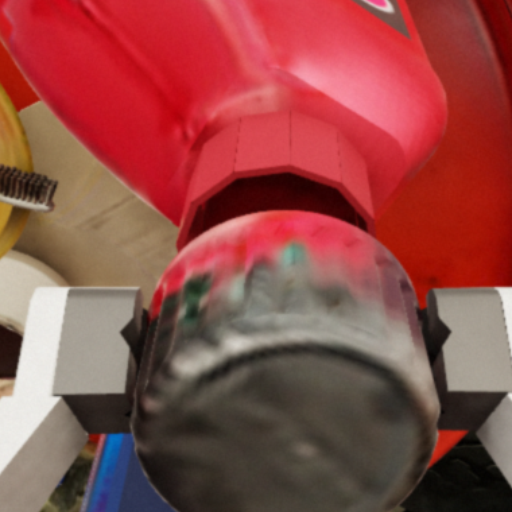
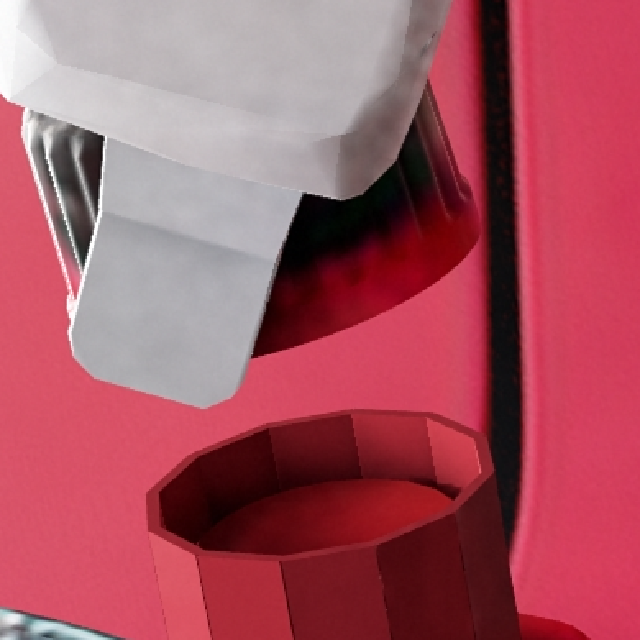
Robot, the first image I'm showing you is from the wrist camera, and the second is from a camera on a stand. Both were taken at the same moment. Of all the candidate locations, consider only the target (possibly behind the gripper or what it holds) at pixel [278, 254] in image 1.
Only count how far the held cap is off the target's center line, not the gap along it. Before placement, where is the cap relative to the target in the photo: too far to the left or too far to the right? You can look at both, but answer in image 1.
It's too far to the right.
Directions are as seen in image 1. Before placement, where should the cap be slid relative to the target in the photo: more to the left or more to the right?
It should be slid more to the left.
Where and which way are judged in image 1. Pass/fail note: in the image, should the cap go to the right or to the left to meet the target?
To the left
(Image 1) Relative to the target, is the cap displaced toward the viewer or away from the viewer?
Toward the viewer
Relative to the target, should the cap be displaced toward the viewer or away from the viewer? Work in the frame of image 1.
Away from the viewer
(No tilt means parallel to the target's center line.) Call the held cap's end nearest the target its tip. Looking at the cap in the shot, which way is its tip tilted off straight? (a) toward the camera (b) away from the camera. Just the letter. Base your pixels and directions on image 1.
b
